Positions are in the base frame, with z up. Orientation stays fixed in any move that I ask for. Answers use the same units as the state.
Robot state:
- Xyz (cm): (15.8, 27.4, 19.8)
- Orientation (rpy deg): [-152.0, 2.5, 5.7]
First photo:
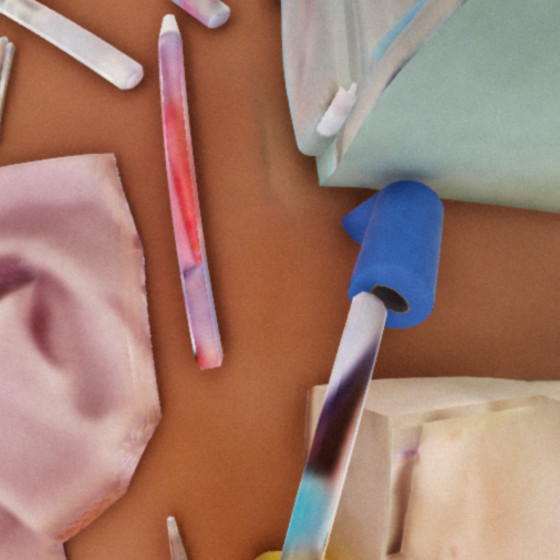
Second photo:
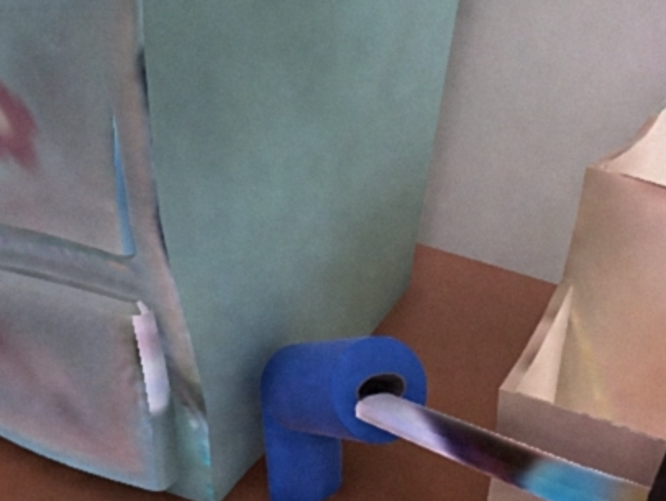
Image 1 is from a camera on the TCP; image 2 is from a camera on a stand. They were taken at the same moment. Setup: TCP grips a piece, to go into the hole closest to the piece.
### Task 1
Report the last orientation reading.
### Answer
[-152.0, 2.5, 5.7]
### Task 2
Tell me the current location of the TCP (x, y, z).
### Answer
(15.8, 27.4, 19.8)
